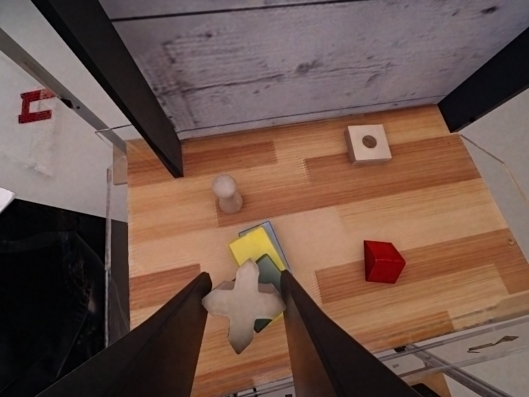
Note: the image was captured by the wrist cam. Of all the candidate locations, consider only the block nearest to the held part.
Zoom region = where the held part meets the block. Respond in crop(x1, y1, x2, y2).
crop(150, 200, 330, 380)
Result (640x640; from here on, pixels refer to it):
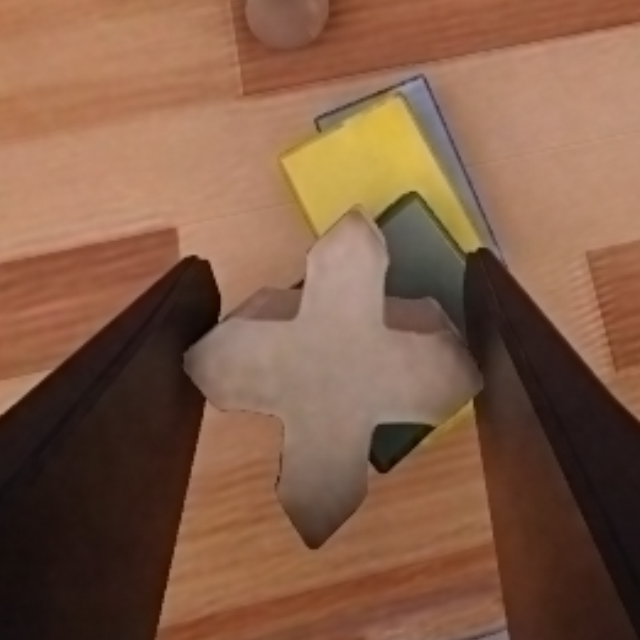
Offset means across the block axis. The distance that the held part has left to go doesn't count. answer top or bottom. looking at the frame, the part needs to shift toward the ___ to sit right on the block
bottom
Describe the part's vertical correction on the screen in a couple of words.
Move it down
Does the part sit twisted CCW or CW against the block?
It sits twisted 1.8° CCW.
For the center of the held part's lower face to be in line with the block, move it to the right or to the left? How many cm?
0.8 cm right
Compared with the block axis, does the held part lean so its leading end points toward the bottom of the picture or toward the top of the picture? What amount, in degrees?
1.5° up
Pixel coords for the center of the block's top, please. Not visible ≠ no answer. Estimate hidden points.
(399, 326)
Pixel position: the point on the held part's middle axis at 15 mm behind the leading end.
(338, 350)
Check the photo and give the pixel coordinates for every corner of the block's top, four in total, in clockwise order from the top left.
(263, 312), (415, 186), (534, 340), (381, 481)
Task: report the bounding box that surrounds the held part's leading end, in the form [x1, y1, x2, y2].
[220, 200, 465, 465]
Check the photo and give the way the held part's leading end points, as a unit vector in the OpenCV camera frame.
[-0.04, 0.25, 0.97]
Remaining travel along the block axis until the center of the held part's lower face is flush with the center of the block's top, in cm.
Can't tell exactly when looking along the axis: probably 0.3 to 1.6 cm. A look from the side would help.
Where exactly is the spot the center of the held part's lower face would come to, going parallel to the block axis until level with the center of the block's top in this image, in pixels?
(345, 318)
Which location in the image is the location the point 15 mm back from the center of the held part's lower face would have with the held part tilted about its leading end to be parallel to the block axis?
(339, 346)
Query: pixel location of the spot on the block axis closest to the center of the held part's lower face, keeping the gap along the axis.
(401, 334)
